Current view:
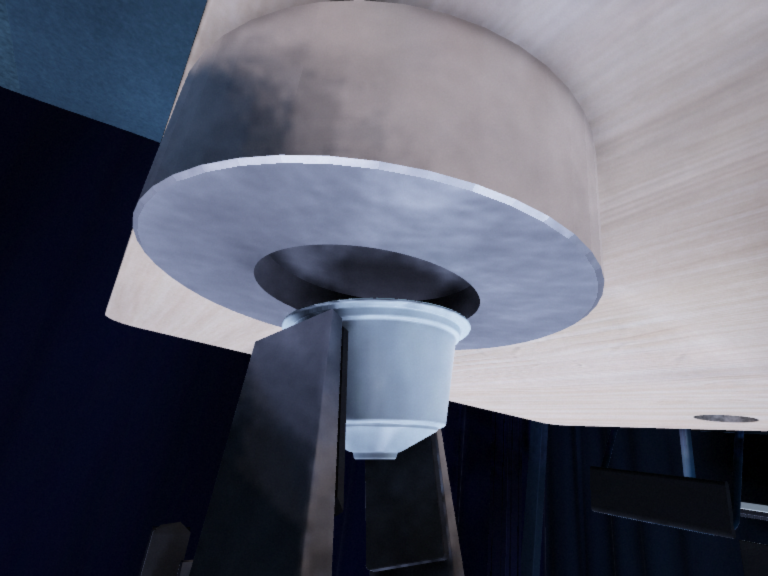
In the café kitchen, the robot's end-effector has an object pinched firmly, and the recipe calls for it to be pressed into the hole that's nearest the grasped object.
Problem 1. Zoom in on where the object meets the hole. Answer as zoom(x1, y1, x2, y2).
zoom(180, 160, 560, 540)
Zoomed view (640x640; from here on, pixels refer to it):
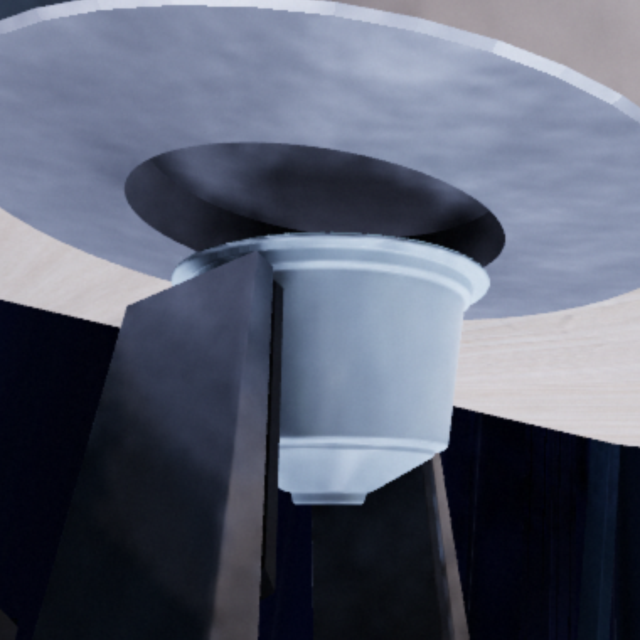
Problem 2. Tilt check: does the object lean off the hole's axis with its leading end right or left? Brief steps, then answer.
Leading end at (331, 280)
30 mm back along its center line: (329, 461)
If it were straight, that would be at (306, 460)
The difference has a component of 22.6 px right
At about 6.25 px/mm, that's 22.6 / 6.25 = 3.6 mm
Its rear end leans asin(3.6 / 30) = 7° that way, so its leading end points left
=> Left
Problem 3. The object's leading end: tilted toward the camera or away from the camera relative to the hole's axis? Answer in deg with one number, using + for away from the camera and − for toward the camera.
+1
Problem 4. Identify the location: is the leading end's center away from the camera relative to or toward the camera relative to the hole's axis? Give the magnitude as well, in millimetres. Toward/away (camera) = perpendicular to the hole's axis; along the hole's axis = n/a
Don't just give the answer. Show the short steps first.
Leading end at (331, 280), hole at (314, 230)
Gap along the axis ≈ 4.1 mm
Pushed straight in, it lands at (334, 258)
Its miss has a component of 25.2 px away from the camera
Scale that way ≈ 1.89 px/mm
Offset = 25.2 / 1.89 = 13.3 mm
=> Away, 13.3 mm
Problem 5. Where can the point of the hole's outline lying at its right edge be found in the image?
(498, 256)
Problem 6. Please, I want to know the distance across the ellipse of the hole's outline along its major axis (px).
384 px
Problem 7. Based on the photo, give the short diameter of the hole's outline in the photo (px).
133 px
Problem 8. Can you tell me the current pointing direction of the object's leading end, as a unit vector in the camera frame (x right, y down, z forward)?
[0.00, -0.93, 0.37]
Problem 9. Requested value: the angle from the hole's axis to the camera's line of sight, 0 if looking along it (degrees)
70°
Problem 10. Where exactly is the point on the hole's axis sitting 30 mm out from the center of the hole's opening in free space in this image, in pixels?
(285, 423)
